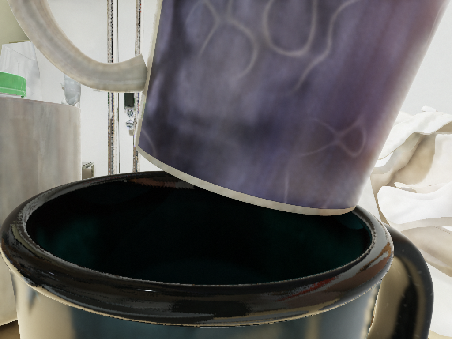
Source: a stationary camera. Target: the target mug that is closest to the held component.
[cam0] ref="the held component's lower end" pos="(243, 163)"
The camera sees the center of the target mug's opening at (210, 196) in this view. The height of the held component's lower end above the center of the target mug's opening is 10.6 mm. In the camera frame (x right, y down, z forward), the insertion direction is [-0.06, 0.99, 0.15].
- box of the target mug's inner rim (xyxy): [28, 172, 371, 281]
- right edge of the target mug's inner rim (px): (354, 205)
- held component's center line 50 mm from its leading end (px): (289, 9)
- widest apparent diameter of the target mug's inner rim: 344 px
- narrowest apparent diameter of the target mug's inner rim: 108 px
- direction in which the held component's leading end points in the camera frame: [-0.26, 0.93, 0.25]
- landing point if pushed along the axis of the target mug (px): (241, 192)
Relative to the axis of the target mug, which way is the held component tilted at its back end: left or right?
right
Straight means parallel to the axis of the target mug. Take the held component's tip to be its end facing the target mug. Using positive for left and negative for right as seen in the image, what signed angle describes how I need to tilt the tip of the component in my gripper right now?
-12°
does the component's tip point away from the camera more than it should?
yes
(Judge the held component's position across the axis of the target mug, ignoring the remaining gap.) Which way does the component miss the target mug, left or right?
right
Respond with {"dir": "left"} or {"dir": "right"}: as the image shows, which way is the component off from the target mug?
{"dir": "right"}
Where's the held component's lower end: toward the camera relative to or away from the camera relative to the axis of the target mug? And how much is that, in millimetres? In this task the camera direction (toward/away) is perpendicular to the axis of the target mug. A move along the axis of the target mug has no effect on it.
away, 7.9 mm
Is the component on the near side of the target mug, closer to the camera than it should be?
No
